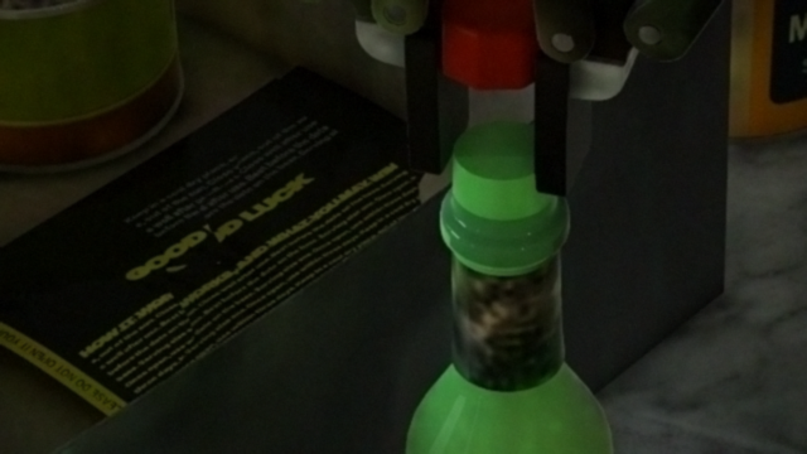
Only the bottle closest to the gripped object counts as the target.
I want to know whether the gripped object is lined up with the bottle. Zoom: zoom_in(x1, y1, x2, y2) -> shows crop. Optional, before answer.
zoom_in(310, 0, 600, 290)
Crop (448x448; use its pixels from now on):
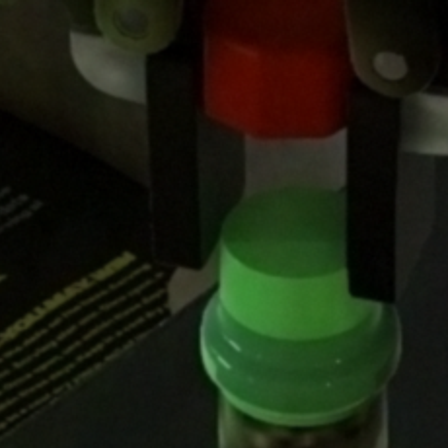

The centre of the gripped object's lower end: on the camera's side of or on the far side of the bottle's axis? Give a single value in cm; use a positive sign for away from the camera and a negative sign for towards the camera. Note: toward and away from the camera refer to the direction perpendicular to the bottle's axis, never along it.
0.26

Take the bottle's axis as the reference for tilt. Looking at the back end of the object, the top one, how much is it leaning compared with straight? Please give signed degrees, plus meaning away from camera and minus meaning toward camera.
+5°

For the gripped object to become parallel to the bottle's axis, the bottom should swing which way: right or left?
Right

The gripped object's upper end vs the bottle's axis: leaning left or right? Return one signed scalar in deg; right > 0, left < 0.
2

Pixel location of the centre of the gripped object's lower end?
[286, 96]

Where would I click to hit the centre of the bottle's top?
[298, 231]

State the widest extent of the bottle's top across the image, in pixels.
155 px

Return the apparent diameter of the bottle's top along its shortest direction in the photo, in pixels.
95 px

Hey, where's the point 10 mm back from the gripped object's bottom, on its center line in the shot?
[287, 33]

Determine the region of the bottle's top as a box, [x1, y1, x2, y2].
[220, 184, 375, 279]

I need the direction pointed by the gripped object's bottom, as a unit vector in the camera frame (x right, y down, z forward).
[0.00, 0.83, 0.55]

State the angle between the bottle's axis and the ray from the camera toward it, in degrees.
53°

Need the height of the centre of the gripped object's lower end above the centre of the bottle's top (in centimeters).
2.15 cm

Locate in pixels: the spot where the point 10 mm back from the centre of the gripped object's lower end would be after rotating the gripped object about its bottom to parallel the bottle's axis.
[285, 36]

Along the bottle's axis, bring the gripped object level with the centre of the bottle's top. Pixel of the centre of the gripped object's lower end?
[288, 220]

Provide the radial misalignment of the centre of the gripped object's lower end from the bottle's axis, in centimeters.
0.29 cm
